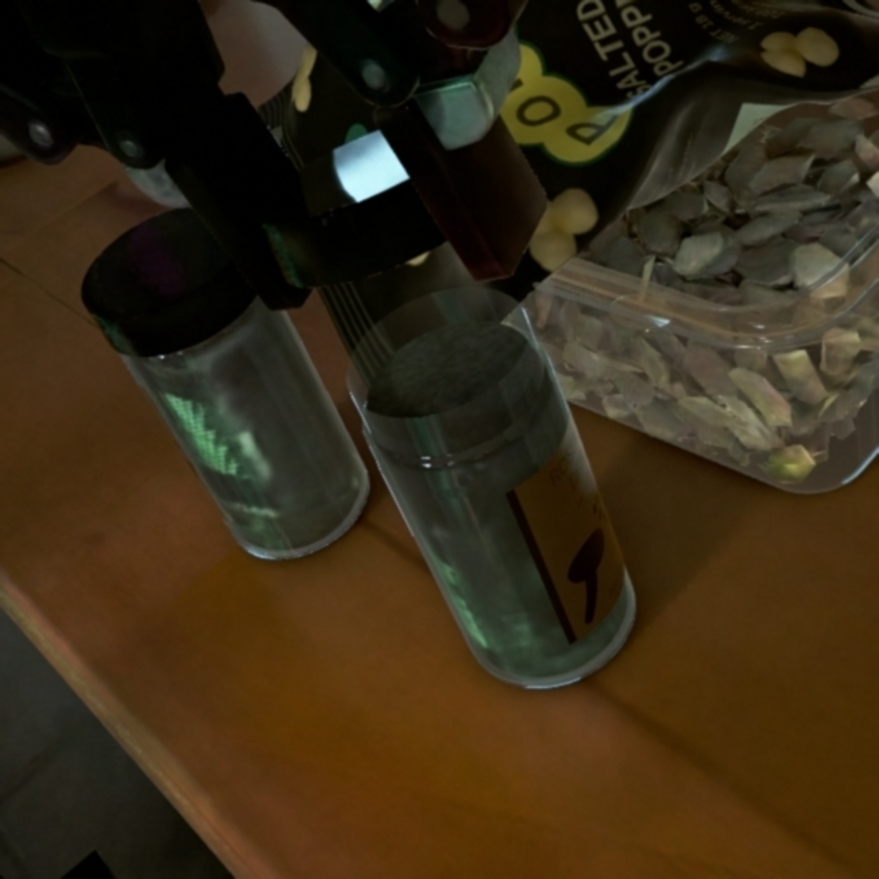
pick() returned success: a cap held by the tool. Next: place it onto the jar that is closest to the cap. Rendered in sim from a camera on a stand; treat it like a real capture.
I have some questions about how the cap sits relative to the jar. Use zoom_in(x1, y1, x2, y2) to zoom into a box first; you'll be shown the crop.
zoom_in(270, 60, 720, 510)
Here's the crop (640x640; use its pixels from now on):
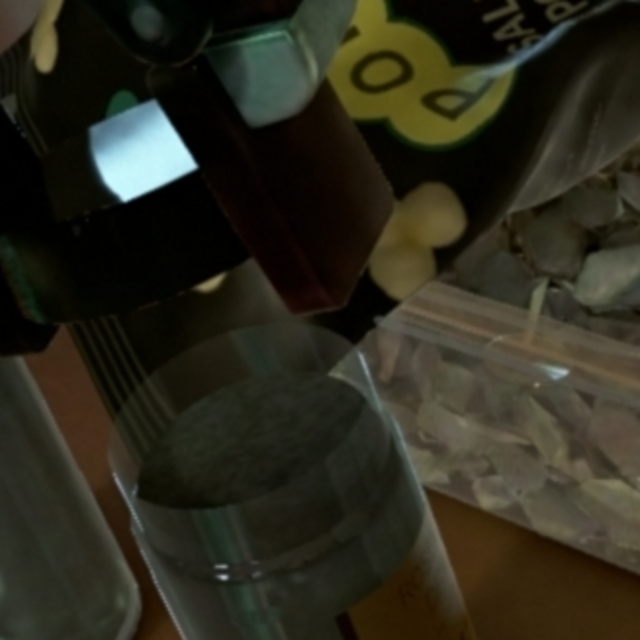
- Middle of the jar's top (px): (254, 454)
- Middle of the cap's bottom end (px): (173, 239)
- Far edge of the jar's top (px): (225, 385)
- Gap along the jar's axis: 40.8 mm
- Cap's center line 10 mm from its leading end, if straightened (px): (147, 177)
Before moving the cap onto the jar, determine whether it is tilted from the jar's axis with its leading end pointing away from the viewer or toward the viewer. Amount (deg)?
Toward, 14.9°
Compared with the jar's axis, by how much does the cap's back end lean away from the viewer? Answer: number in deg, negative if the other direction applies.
14.9
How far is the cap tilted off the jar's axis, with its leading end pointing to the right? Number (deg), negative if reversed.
0.6
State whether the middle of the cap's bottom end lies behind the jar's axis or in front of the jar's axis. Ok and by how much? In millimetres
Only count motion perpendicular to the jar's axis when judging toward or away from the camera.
In front, 3.4 mm
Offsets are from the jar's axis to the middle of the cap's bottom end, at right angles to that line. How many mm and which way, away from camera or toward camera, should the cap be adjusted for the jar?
3.4 mm away from the camera.
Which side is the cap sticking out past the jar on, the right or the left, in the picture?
right
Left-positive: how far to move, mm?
1.4 mm
